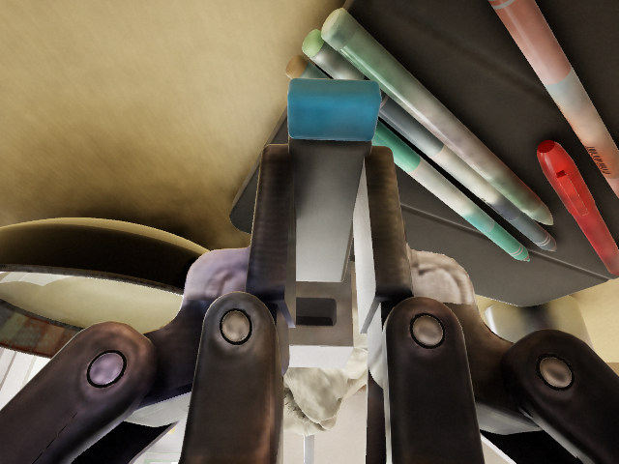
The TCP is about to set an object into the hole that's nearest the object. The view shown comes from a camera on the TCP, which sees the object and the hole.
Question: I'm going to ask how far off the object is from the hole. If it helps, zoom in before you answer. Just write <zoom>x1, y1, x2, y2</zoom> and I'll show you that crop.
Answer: <zoom>200, 90, 460, 350</zoom>
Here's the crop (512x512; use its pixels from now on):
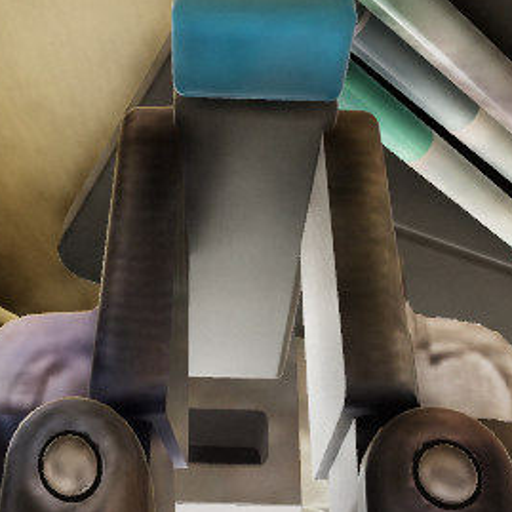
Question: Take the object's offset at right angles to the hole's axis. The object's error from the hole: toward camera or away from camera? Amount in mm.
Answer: Away from camera, 1 mm.
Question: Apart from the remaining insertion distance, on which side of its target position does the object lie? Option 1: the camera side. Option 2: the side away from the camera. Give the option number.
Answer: 2
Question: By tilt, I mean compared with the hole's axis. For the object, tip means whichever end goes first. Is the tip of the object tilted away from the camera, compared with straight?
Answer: No
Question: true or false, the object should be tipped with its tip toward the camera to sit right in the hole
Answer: false
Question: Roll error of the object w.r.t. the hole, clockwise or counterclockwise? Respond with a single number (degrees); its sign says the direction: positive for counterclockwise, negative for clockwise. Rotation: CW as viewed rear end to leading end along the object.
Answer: 0
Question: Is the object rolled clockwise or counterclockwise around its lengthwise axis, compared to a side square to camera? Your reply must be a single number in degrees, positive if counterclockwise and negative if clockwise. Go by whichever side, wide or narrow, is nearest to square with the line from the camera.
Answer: 4
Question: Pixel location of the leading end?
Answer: (231, 363)
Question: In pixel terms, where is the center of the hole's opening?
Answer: (214, 435)
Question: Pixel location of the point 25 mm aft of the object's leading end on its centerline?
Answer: (238, 278)
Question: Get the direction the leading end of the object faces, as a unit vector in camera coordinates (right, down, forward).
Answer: [-0.03, 0.60, 0.80]
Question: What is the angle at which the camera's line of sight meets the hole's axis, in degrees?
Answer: 20
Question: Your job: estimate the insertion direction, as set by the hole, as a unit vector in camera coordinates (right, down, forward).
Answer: [-0.02, 0.53, 0.85]
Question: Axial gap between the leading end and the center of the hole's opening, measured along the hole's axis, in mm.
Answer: 34 mm
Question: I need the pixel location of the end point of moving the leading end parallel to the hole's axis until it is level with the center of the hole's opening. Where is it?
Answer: (225, 431)
